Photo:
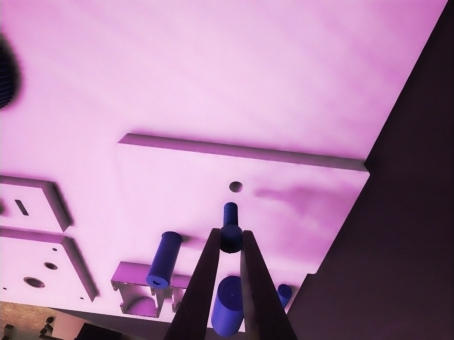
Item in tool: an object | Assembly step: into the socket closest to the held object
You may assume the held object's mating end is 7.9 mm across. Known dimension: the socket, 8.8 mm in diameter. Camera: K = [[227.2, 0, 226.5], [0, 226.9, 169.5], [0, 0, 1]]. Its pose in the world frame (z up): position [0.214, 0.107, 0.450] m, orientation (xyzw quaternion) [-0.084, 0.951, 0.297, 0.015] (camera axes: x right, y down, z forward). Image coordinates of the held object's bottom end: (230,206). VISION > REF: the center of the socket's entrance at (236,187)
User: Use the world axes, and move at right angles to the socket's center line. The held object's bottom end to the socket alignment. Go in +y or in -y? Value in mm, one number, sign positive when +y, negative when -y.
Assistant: -2.7
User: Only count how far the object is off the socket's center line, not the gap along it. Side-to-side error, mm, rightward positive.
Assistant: -2.4 mm
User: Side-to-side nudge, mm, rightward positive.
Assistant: 2.4 mm
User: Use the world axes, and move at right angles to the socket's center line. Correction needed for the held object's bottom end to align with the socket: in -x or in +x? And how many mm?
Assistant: -x, 2.1 mm
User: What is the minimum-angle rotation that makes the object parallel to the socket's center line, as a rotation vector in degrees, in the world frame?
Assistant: [-3, 3, 0]
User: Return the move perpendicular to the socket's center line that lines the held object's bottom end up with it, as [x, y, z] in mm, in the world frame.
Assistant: [-2.1, -2.7, 0.0]
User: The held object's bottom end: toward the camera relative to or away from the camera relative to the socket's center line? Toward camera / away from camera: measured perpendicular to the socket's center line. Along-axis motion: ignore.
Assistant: Away
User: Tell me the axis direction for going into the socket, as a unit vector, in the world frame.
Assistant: [0.00, 0.00, -1.00]
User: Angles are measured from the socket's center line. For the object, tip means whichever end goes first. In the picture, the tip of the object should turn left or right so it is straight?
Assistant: right
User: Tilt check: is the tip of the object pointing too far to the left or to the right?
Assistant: left
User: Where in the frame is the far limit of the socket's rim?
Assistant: (235,192)
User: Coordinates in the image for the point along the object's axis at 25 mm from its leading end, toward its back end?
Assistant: (230,240)
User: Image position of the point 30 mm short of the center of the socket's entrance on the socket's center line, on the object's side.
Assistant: (233,222)
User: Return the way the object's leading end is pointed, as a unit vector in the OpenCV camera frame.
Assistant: [0.01, -0.53, 0.84]
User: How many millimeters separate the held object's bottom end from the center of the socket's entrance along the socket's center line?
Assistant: 15.5 mm
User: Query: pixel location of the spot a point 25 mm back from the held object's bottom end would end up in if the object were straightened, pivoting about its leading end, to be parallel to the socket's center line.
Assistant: (227,241)
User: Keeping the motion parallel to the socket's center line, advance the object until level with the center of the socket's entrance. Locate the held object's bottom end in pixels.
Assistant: (232,189)
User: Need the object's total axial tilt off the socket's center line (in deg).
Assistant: 4°
